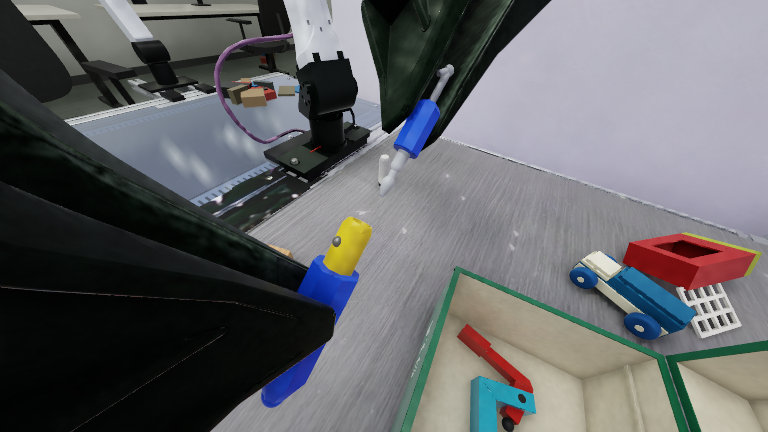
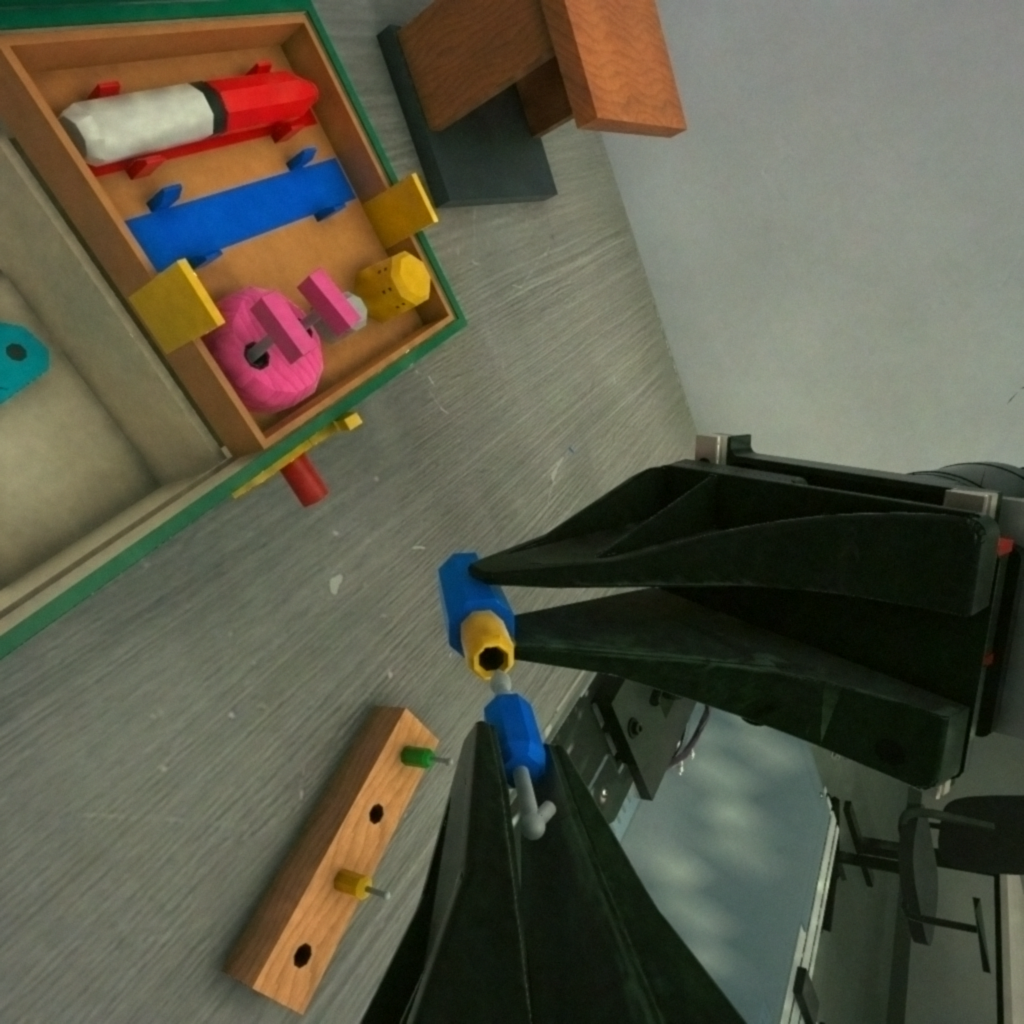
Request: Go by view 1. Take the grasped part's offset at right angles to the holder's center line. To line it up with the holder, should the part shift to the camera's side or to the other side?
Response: the other side

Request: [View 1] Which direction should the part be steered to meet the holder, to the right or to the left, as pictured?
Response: It should be steered to the left.
